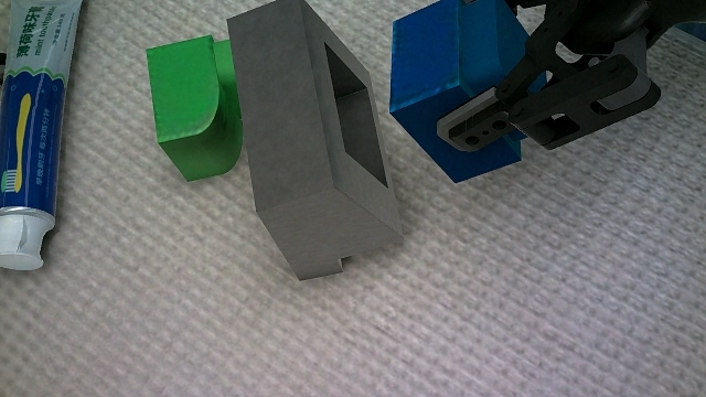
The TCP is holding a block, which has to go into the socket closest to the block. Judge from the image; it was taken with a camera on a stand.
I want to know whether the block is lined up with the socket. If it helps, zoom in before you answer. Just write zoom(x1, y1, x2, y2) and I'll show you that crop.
zoom(220, 0, 560, 340)
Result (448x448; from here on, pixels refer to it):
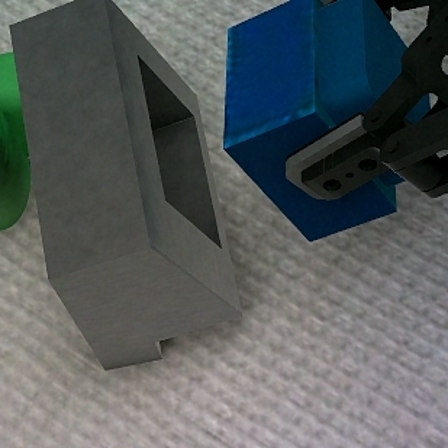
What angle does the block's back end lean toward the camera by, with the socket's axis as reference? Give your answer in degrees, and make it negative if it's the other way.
+12
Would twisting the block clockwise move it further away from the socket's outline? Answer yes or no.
Yes
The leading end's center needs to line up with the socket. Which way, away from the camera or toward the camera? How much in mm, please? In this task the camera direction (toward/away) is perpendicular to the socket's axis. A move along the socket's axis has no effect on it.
Hard to tell from this view: probably between 16.0 mm away and 26.0 mm away. I'd look again from closer, or from another side.
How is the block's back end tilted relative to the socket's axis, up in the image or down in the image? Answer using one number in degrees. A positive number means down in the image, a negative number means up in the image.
-3
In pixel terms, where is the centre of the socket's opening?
(180, 154)
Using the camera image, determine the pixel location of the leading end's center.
(268, 136)
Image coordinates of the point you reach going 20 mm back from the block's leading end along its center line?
(313, 117)
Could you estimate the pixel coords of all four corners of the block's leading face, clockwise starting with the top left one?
(227, 28), (308, 124), (309, 242), (222, 149)
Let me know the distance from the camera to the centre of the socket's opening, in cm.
53.6 cm
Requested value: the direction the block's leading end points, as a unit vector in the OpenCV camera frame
[-0.83, 0.30, 0.47]
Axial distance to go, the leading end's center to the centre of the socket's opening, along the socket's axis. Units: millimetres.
41.6 mm
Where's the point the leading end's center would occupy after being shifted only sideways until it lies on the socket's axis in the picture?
(274, 123)
